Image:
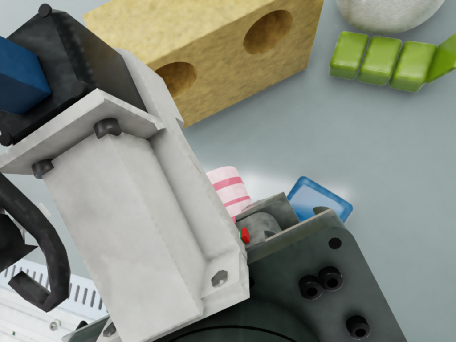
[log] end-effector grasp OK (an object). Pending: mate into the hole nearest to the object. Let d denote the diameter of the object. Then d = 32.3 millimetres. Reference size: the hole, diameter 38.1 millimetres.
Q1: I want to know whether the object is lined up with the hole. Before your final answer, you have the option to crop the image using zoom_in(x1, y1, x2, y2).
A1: zoom_in(110, 30, 330, 250)
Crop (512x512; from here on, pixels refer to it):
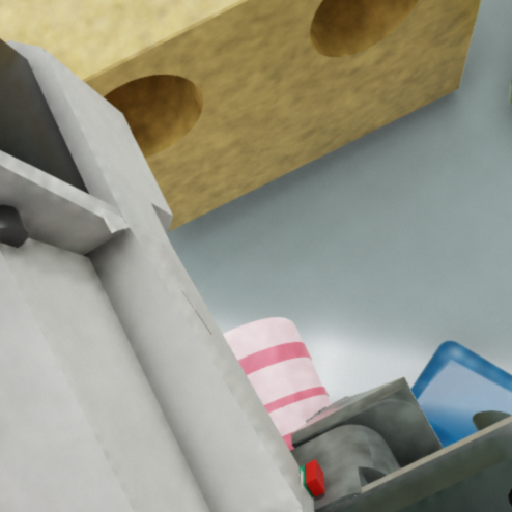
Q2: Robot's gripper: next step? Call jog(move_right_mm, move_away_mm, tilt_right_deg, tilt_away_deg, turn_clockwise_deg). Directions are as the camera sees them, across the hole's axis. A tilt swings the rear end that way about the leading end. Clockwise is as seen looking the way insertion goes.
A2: jog(1.7, -1.7, 1, 1, 0)
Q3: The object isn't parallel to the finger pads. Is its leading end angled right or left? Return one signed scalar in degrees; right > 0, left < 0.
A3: 1
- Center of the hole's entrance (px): [144, 120]
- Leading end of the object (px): [239, 341]
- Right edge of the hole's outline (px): [202, 95]
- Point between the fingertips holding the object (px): [297, 448]
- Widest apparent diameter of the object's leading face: 112 px
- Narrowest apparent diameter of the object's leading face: 30 px
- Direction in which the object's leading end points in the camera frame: [-0.40, -0.88, 0.26]
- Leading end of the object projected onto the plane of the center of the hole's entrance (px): [140, 125]
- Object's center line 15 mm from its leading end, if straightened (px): [261, 389]
